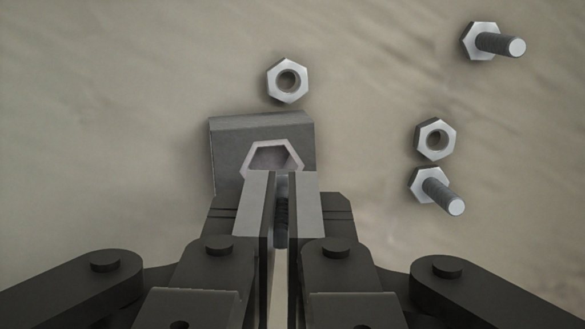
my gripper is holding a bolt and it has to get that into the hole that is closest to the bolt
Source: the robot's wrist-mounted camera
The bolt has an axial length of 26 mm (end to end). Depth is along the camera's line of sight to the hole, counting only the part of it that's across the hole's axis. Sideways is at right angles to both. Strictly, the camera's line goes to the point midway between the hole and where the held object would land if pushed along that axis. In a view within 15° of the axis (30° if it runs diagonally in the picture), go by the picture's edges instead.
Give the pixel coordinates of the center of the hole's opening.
(272, 168)
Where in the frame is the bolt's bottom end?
(282, 189)
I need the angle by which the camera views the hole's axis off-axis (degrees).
17°
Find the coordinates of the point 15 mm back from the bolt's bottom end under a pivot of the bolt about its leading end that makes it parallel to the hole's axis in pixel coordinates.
(291, 208)
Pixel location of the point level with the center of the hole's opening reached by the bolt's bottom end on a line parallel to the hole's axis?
(273, 168)
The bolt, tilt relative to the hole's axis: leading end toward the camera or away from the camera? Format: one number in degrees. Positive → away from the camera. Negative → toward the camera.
-3
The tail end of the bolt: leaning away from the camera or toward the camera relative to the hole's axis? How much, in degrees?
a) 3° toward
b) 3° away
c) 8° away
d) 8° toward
b
